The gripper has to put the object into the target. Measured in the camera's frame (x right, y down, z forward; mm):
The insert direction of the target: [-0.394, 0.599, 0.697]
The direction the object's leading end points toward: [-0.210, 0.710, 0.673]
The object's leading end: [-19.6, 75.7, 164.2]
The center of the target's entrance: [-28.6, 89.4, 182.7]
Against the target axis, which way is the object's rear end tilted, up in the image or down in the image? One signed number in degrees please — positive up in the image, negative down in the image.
+6

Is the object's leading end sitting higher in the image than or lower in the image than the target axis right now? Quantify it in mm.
1.6 mm lower

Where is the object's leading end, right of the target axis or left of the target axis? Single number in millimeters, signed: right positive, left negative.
-0.8

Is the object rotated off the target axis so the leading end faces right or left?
Right
